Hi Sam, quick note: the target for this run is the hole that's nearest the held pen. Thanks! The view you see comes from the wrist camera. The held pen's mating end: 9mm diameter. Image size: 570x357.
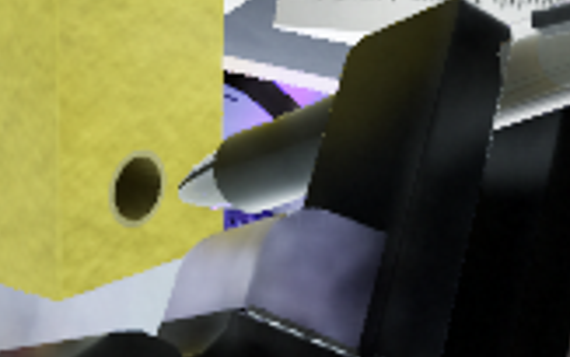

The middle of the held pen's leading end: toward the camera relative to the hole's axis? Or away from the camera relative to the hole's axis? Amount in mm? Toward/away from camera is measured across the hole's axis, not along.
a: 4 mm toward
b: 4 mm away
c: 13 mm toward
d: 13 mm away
b
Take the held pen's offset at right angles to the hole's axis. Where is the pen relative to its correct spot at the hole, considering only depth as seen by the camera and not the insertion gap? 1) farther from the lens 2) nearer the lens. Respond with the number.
1
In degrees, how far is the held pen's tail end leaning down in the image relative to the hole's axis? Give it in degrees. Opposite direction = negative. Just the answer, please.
-14
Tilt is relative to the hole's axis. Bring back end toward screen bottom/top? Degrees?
Toward screen bottom, 14°
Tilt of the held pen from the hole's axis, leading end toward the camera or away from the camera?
away
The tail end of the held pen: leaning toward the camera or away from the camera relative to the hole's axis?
toward
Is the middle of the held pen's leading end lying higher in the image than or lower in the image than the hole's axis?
higher
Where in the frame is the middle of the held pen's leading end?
(188, 191)
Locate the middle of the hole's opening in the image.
(138, 188)
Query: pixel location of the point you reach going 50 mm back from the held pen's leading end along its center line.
(382, 124)
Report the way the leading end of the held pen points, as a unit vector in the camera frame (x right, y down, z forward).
[-0.58, 0.28, 0.77]
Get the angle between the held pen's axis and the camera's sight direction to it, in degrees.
28 degrees
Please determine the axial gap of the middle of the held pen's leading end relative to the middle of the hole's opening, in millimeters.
7 mm
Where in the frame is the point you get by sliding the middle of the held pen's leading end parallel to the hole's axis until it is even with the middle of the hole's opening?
(156, 183)
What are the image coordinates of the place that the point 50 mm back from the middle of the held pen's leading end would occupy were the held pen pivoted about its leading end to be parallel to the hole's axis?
(477, 256)
